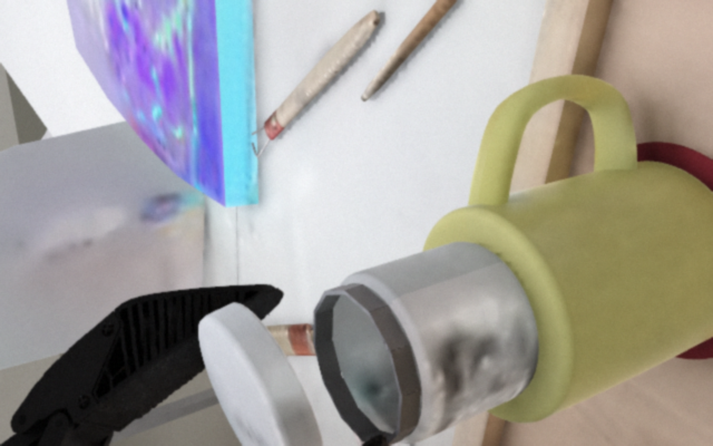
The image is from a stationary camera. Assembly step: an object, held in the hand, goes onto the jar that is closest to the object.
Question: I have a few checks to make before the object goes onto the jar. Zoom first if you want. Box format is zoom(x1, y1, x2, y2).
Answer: zoom(190, 196, 440, 446)
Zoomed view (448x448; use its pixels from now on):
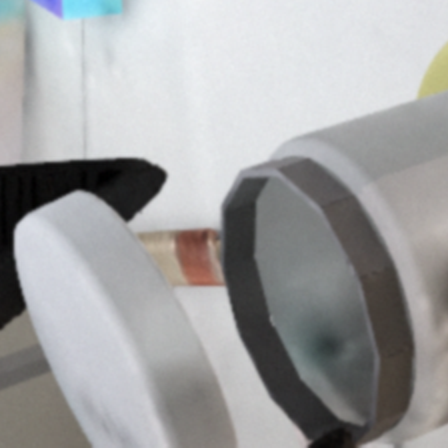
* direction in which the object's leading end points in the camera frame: [0.82, -0.38, 0.44]
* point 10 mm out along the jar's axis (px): (245, 326)

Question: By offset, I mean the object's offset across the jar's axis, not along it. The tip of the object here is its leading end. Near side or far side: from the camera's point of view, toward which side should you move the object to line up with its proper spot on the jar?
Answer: Near side

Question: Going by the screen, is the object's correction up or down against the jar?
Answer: The correction is down on the screen.

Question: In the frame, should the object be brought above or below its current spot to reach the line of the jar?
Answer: Below
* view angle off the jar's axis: 64°

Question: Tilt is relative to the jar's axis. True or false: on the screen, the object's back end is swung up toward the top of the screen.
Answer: False

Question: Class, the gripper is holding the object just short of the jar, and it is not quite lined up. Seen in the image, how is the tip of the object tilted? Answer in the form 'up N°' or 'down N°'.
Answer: up 8°

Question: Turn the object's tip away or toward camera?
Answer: away

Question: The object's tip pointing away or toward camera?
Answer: toward
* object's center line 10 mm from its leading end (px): (96, 374)
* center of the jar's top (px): (293, 308)
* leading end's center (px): (147, 347)
